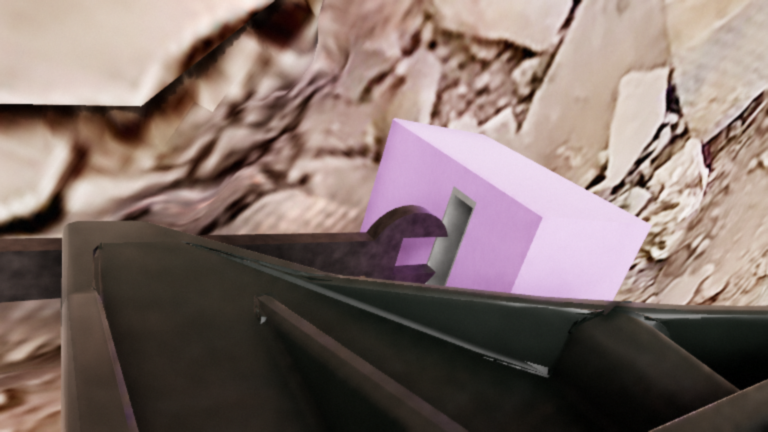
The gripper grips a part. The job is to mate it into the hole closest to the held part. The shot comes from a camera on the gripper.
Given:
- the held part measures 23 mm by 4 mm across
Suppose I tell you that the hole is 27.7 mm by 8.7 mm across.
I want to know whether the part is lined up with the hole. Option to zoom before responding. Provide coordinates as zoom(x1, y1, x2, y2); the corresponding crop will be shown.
zoom(280, 70, 560, 350)
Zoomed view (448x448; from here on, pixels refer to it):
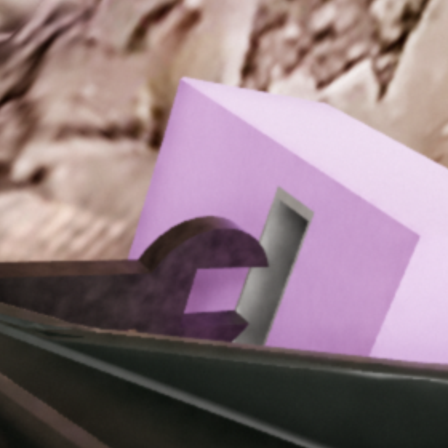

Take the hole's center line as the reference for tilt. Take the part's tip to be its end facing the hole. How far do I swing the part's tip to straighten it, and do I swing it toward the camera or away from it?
3°, toward the camera

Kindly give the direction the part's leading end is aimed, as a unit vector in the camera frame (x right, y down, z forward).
[0.83, 0.00, 0.56]

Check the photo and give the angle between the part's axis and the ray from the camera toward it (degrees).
50

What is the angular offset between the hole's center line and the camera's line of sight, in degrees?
52

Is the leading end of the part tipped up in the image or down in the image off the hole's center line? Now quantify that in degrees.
3° up

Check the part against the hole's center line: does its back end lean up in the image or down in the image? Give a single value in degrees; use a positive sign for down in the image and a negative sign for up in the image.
3

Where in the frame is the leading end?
(251, 289)

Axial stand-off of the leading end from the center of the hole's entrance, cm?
0.24 cm

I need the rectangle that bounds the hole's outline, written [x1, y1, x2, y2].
[223, 197, 308, 378]

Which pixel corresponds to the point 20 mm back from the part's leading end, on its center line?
(142, 294)

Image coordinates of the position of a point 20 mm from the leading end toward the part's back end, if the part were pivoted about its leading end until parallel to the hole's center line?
(138, 286)

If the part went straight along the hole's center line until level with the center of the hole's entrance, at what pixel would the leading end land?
(263, 289)

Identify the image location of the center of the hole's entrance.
(263, 288)
